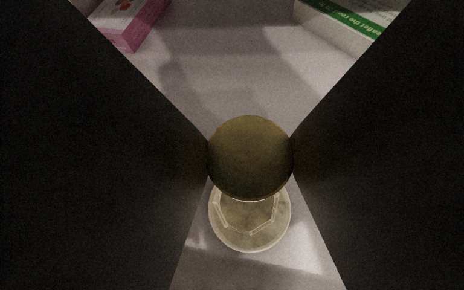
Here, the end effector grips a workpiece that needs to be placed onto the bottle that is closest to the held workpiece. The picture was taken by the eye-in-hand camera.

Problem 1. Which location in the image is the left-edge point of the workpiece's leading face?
[208, 161]

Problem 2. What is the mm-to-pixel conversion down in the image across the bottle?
2.2

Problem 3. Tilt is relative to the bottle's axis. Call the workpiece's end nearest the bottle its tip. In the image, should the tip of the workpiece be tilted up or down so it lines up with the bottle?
down

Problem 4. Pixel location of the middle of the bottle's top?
[245, 198]

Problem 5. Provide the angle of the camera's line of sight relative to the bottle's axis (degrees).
11°

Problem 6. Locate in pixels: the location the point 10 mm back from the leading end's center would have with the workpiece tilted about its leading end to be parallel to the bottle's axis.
[247, 151]

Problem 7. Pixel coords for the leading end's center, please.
[248, 160]

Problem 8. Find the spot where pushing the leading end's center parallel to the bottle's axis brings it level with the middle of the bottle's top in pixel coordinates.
[249, 166]

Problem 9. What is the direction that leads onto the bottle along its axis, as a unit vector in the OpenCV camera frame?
[0.13, 0.43, 0.89]

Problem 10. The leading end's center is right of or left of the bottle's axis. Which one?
right

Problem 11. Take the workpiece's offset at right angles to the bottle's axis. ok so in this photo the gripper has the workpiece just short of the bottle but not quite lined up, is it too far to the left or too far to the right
too far to the right

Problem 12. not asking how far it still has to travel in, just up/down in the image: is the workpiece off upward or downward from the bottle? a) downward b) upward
b

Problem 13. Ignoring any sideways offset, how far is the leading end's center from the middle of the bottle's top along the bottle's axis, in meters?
Can't tell exactly when looking along the axis: probably 0.0000 to 0.0100 m. A side view would help.
